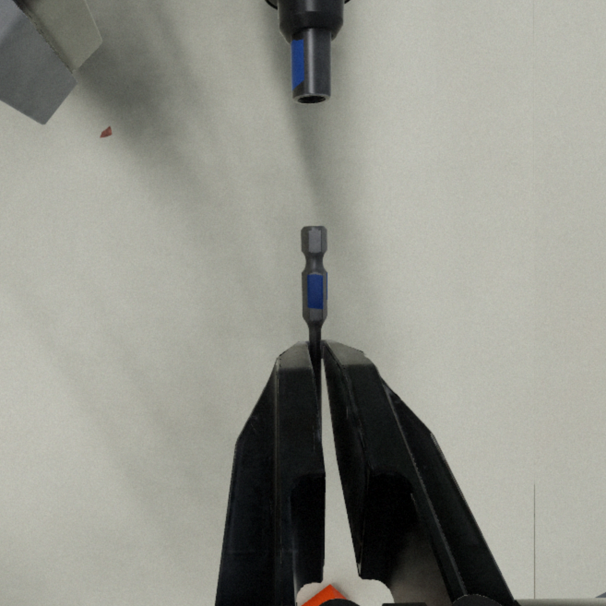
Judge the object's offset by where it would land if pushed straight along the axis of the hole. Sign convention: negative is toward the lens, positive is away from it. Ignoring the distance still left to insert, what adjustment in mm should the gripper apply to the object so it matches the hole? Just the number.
6

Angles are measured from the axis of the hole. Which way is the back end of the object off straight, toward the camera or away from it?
Toward the camera, by 3°.

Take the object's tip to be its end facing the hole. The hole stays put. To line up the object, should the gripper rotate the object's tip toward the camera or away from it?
Rotate the tip 3° toward the camera.
